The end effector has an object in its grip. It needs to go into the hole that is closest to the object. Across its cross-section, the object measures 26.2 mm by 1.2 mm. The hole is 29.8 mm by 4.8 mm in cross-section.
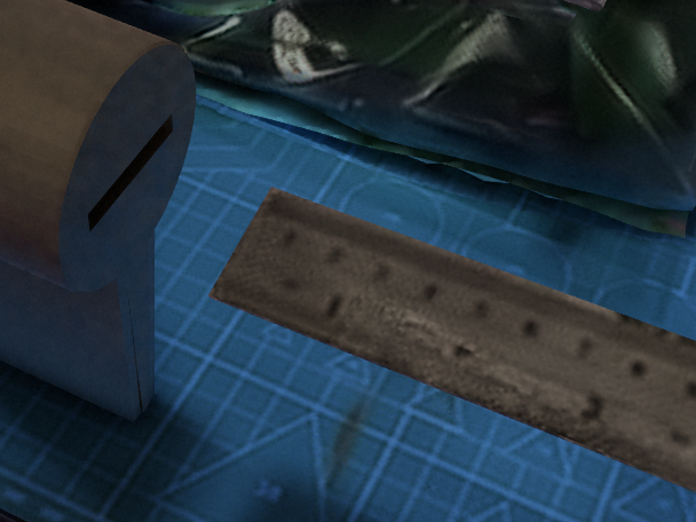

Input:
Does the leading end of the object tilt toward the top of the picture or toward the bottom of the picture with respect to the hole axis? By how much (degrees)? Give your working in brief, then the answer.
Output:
Leading end at (241, 240)
50 mm back along its center line: (481, 332)
If it were straight, that would be at (480, 340)
The difference has a component of 8.0 px toward the top of the picture
At about 5.45 px/mm, that's 8.0 / 5.45 = 1.5 mm
Its back end leans asin(1.5 / 50) = 2° that way, so its leading end points toward the bottom of the picture
Final answer: Down, 2°
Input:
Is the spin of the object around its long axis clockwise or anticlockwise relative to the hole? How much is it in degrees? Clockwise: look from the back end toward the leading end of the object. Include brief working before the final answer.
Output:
Across its leading end, its midline runs from (209, 296) to (271, 188)
Matched to the hole, that would run from (206, 286) to (273, 198)
So it's rolled about 14° anticlockwise
Final answer: Anticlockwise, 14°
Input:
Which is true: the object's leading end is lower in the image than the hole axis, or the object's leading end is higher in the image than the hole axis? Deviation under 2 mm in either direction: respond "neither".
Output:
Lower
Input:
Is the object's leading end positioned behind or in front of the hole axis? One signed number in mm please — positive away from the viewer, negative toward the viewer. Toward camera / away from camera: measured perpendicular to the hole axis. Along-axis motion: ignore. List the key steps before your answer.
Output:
Leading end at (241, 240), hole at (132, 170)
Gap along the axis ≈ 20.2 mm
Pushed straight in, it lands at (150, 203)
Its miss has a component of 28.8 px away from the viewer
Scale that way ≈ 1.96 px/mm
Offset = 28.8 / 1.96 = 14.7 mm
Final answer: 14.7
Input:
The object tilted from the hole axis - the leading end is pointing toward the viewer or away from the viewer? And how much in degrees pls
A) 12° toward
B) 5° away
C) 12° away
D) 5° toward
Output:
B
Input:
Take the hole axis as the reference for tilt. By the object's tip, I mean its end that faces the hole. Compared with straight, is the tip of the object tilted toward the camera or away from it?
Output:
The tip is tilted 5° away from the camera.
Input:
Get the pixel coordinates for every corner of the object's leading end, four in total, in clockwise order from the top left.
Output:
(271, 186), (272, 189), (209, 297), (208, 294)
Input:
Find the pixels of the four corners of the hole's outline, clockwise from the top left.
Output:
(172, 113), (172, 131), (89, 232), (87, 214)
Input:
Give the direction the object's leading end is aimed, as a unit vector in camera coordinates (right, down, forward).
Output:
[-0.89, -0.34, 0.29]
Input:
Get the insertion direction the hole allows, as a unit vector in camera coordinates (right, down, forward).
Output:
[-0.90, -0.38, 0.21]
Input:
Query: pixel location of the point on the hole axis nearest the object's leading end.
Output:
(228, 210)
